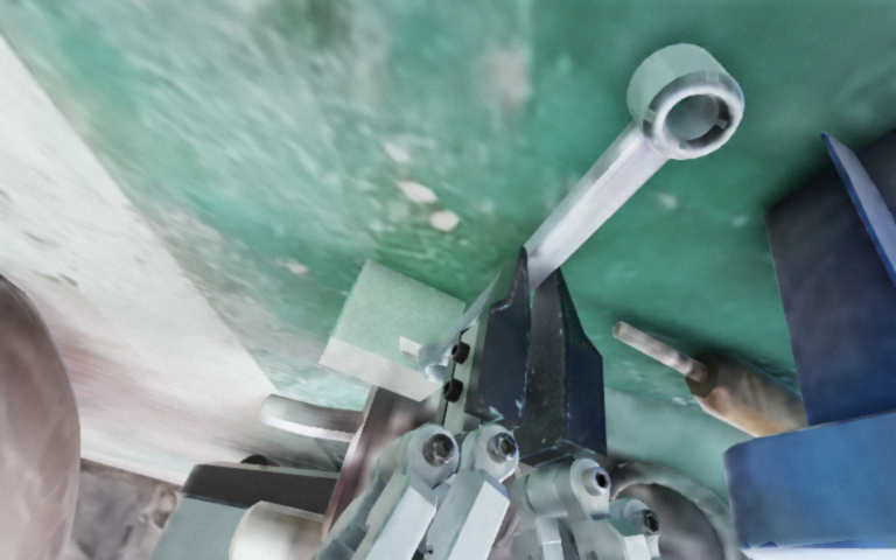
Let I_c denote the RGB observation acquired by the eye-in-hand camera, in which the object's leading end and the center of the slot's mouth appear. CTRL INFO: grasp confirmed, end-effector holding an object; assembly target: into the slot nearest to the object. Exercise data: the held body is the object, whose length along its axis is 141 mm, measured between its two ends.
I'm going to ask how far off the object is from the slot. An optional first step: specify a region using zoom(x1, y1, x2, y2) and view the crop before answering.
zoom(340, 300, 500, 460)
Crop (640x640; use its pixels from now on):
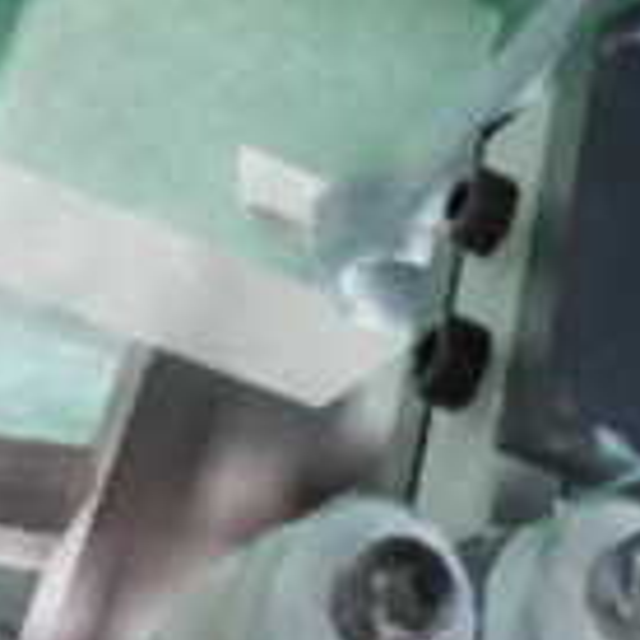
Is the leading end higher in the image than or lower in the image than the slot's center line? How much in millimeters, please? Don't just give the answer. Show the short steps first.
Leading end at (361, 304), slot at (314, 212)
Gap along the axis ≈ 13.5 mm
Pushed straight in, it lands at (317, 339)
Its miss has a component of 126.1 px down in the image
Scale that way ≈ 8.5 px/mm
Offset = 126.1 / 8.5 = 14.8 mm
=> 14.8 mm lower
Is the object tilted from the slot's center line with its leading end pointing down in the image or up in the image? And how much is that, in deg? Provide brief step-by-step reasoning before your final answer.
Leading end at (361, 304)
10 mm back along its center line: (404, 259)
If it were straight, that would be at (398, 275)
The difference has a component of 17.1 px up in the image
At about 9.53 px/mm, that's 17.1 / 9.53 = 1.8 mm
Its tail end leans asin(1.8 / 10) = 10° that way, so its leading end points down in the image
=> 10 deg down
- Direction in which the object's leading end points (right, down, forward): [-0.46, 0.60, 0.65]
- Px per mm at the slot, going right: 8.1
